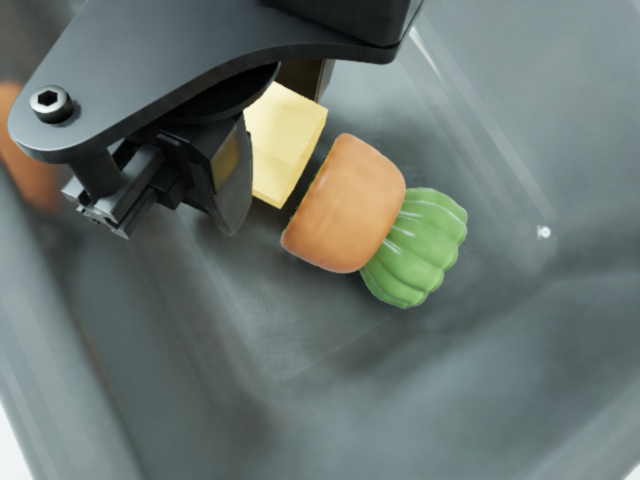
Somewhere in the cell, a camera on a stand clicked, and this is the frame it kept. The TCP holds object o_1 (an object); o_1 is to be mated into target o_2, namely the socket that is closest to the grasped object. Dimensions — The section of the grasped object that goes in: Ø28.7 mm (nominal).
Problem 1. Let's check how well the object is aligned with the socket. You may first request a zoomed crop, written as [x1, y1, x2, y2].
[180, 10, 440, 270]
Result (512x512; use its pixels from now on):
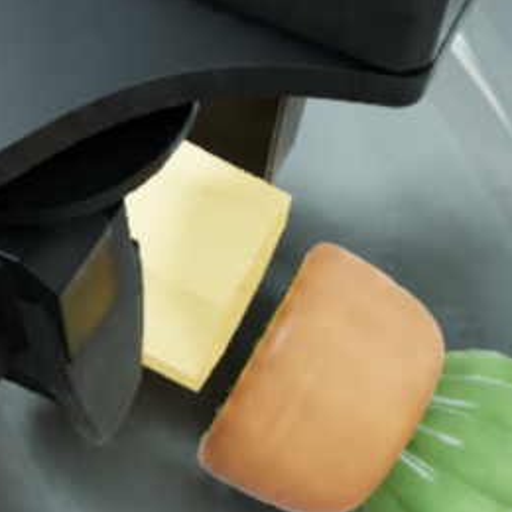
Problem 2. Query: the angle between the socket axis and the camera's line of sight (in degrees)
89
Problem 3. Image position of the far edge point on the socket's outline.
(253, 346)
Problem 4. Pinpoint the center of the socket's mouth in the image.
(254, 349)
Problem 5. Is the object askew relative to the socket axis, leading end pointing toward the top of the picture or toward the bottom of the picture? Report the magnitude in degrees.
3° up
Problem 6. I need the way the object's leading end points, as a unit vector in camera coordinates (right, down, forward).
[0.89, 0.45, 0.02]
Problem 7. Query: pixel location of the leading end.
(243, 297)
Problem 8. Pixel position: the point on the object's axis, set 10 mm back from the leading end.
(180, 265)
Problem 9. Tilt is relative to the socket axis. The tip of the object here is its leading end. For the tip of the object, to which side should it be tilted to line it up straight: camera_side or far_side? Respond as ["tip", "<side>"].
["tip", "far_side"]
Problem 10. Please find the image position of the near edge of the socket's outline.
(255, 353)
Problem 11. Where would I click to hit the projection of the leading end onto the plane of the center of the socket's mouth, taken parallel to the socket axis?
(273, 314)
